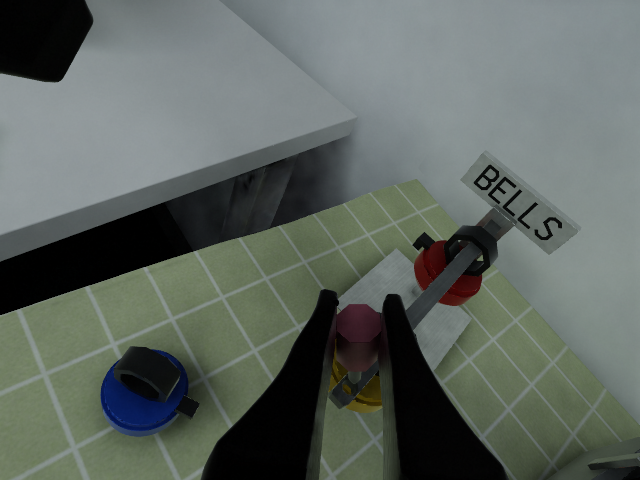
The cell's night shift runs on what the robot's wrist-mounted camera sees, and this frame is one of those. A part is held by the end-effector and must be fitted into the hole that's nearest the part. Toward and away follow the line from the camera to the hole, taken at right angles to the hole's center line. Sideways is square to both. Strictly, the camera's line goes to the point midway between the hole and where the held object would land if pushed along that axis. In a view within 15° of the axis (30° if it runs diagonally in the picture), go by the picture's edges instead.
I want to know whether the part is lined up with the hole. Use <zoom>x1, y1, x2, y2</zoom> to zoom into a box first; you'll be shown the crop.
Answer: <zoom>320, 320, 420, 420</zoom>
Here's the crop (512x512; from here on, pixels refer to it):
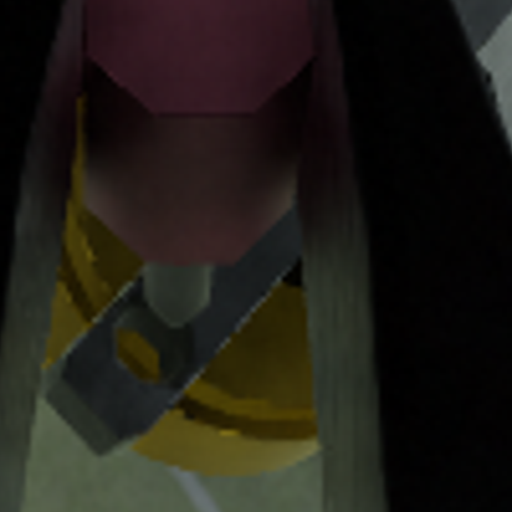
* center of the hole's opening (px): [153, 341]
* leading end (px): [174, 315]
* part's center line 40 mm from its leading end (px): [194, 73]
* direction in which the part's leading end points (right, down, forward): [0.03, 0.66, 0.75]
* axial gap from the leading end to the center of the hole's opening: 4.6 mm
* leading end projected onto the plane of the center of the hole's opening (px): [153, 334]
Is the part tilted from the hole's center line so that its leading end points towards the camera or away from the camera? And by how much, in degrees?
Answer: away, 14 deg
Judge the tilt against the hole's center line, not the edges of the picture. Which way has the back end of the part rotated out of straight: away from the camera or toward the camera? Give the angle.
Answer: Toward the camera, 14°
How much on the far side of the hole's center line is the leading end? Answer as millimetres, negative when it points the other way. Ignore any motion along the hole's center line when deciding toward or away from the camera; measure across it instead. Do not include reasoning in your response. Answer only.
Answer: 0.4
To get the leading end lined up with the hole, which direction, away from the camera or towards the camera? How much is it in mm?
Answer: towards, 0.4 mm
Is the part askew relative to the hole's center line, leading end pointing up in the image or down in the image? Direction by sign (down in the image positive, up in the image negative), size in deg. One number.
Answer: 16
